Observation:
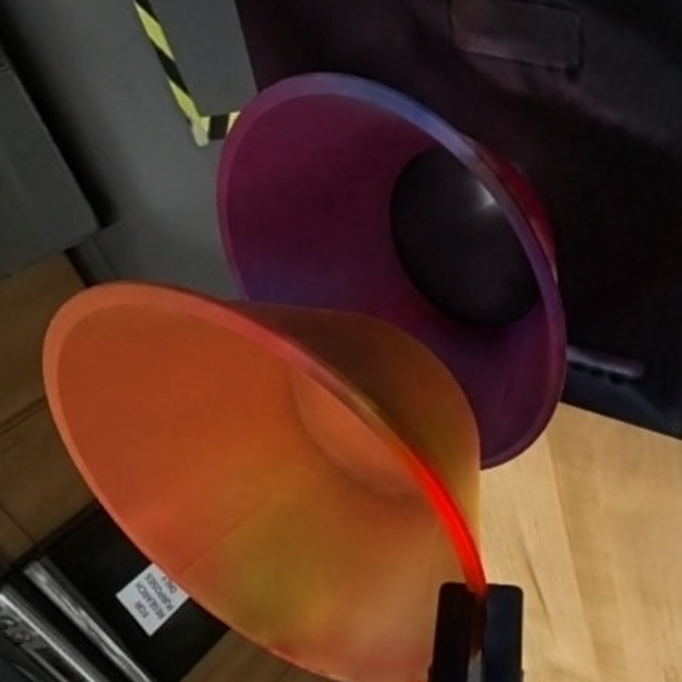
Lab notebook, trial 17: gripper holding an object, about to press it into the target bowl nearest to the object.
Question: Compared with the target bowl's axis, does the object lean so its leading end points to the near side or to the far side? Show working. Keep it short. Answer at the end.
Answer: If it were straight, the object would be seen about 53° from end-on
It's seen about 48° from end-on
Its back end leans 53 - 48 = 5° to the near side, so its leading end points to the far side
So: Far side
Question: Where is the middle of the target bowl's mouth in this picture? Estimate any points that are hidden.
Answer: [381, 312]
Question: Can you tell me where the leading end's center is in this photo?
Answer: [385, 413]
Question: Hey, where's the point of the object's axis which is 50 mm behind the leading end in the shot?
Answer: [278, 520]
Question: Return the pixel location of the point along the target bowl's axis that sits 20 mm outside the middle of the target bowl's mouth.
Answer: [341, 346]
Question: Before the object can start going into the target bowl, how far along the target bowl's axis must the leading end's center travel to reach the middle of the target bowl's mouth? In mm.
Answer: 22.7 mm
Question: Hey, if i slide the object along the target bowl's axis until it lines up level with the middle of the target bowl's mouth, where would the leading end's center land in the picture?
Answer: [425, 373]
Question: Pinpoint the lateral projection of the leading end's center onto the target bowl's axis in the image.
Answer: [335, 351]
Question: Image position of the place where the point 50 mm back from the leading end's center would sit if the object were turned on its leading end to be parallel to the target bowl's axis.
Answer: [273, 526]
